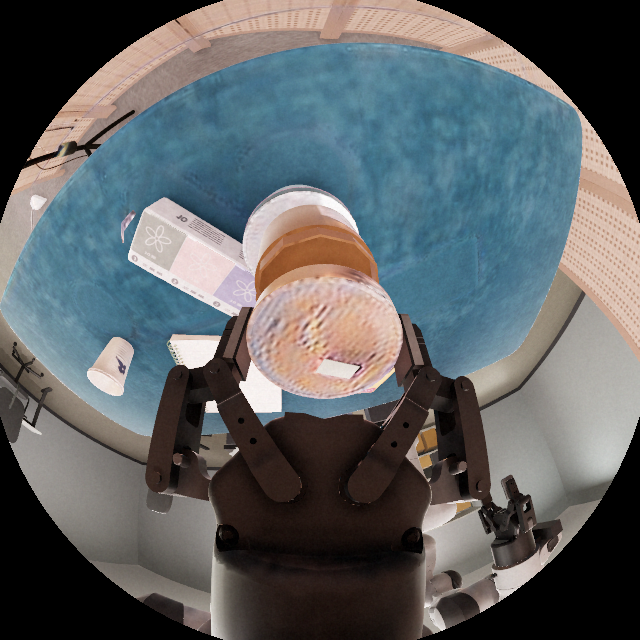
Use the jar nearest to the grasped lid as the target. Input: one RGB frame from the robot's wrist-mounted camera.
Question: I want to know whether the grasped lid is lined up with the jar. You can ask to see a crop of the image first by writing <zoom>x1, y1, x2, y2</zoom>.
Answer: <zoom>210, 150, 450, 390</zoom>
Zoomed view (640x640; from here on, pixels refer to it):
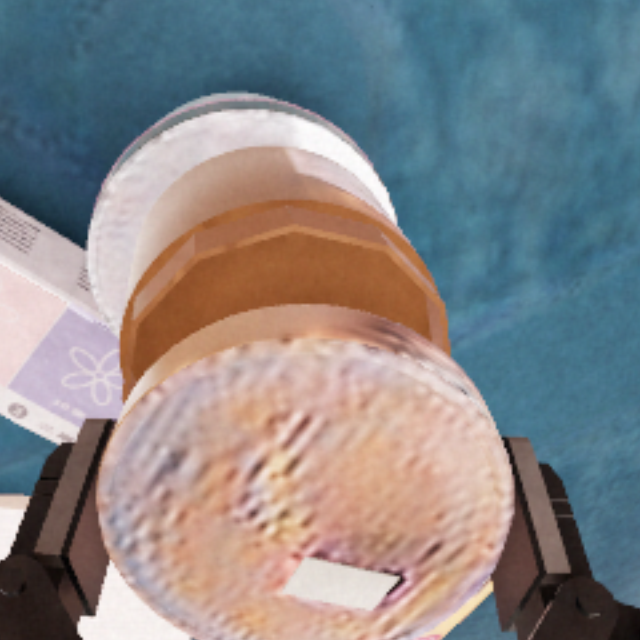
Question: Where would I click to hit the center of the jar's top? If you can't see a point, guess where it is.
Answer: [292, 385]
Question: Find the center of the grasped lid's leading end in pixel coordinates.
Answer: [305, 490]
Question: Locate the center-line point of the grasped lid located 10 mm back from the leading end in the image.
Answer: [305, 520]
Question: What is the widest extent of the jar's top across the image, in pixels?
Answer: 334 px
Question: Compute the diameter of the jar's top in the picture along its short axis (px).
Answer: 269 px
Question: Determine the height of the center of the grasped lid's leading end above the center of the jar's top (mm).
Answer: 21 mm
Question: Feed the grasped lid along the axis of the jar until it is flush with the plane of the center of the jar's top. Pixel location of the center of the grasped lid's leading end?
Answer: [292, 427]
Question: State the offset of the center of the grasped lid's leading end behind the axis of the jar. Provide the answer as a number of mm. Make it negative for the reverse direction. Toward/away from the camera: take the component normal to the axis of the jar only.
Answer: +12
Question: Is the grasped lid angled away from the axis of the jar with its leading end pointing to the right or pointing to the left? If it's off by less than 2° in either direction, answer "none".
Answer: Right
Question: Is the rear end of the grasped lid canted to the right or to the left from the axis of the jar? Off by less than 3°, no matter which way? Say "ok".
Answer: Left
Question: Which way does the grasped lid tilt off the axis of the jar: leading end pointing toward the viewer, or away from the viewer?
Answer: Away
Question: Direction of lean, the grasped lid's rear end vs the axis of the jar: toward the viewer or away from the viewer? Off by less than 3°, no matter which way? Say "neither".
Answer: Toward
